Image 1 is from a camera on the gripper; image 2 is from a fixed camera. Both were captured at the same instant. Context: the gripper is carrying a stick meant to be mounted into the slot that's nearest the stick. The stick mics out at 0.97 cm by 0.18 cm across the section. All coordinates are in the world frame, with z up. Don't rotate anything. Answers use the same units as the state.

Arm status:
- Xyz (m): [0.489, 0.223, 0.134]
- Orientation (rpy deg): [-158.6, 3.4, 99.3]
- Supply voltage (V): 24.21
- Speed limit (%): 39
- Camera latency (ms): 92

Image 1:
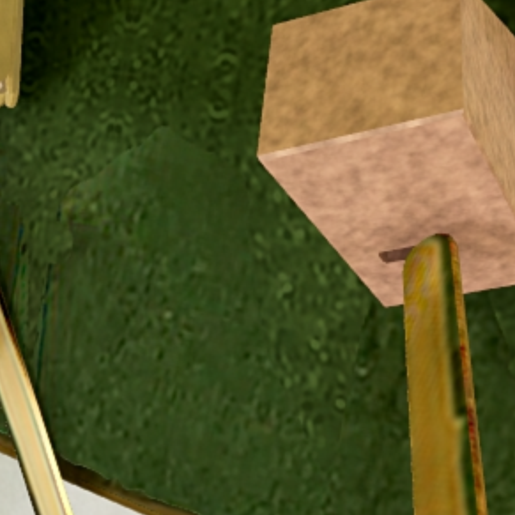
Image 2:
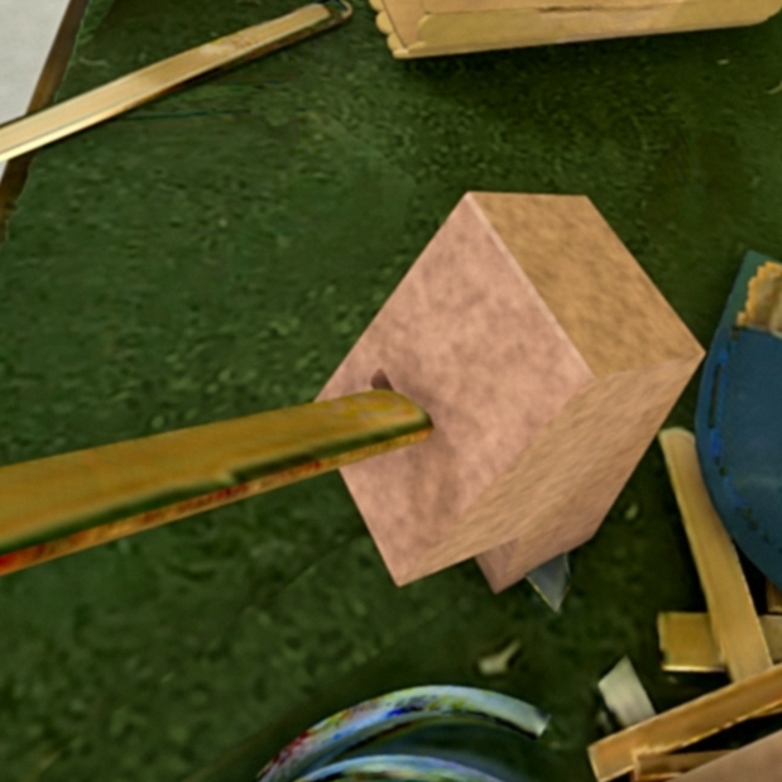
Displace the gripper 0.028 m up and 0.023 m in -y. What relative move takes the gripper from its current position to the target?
[0.000, -0.023, 0.028]
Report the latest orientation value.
[-158.6, 3.4, 99.3]
